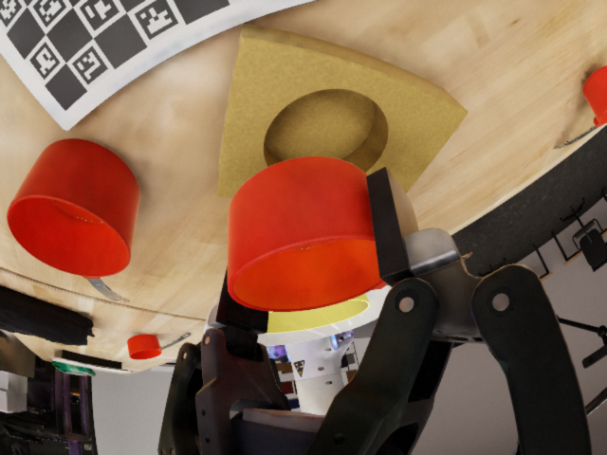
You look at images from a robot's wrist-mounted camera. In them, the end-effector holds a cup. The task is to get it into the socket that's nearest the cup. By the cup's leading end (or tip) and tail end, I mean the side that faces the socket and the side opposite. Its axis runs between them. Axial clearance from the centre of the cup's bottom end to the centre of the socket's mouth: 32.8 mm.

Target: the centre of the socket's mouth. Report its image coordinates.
(328, 146)
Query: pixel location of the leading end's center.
(302, 209)
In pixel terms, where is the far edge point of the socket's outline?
(337, 186)
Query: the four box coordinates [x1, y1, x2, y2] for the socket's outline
[263, 88, 388, 189]
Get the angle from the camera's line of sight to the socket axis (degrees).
41 deg
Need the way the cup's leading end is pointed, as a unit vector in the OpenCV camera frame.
[-0.17, -0.82, 0.55]
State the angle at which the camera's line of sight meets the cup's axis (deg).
53 deg
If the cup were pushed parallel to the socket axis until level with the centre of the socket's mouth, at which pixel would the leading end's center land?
(291, 158)
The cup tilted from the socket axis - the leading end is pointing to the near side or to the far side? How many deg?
0 deg
